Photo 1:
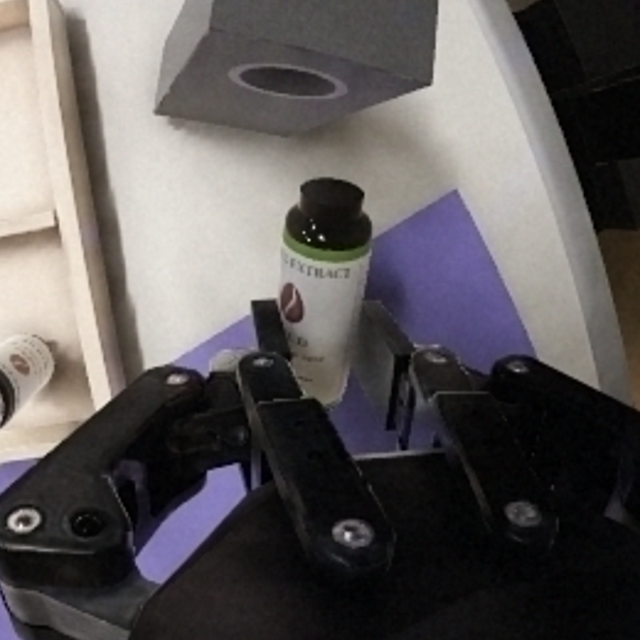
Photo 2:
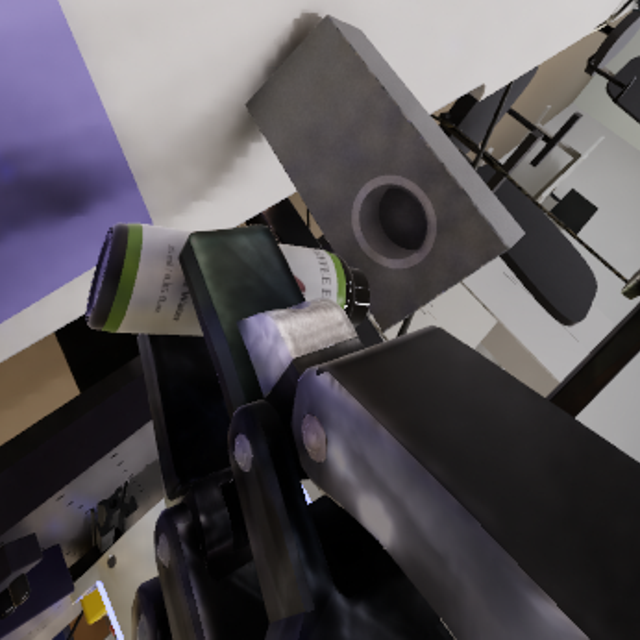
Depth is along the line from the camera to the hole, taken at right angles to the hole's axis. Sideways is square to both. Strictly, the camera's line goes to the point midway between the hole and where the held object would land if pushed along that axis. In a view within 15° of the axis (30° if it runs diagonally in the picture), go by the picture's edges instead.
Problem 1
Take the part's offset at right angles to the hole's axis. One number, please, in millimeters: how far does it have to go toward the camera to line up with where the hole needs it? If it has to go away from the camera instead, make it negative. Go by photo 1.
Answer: -9.8 mm
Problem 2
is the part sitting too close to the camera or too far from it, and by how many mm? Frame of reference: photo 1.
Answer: too close to the camera, 9.8 mm
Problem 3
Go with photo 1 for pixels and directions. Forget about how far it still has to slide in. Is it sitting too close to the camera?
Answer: Yes
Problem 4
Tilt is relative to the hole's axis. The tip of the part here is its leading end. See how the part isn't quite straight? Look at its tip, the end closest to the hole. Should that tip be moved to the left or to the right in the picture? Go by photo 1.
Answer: Right
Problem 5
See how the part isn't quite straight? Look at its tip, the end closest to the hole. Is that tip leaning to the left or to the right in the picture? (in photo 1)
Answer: Left
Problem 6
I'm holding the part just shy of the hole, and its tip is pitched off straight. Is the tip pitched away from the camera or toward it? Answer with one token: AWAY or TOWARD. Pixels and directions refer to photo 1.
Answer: TOWARD
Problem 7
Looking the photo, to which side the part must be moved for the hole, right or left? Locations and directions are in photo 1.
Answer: Left
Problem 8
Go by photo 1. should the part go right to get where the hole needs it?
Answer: no
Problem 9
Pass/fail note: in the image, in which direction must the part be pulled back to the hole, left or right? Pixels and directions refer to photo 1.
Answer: Left
